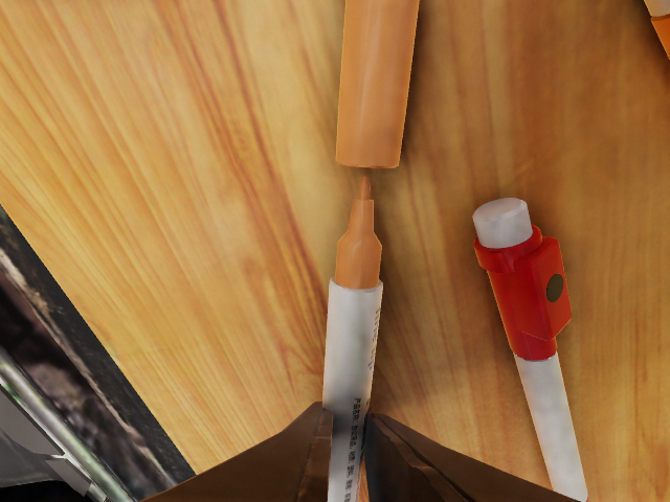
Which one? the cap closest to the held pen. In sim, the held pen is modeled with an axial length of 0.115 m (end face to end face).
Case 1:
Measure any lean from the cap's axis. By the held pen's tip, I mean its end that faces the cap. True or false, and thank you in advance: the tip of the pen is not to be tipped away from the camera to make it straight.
True
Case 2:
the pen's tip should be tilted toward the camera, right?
yes
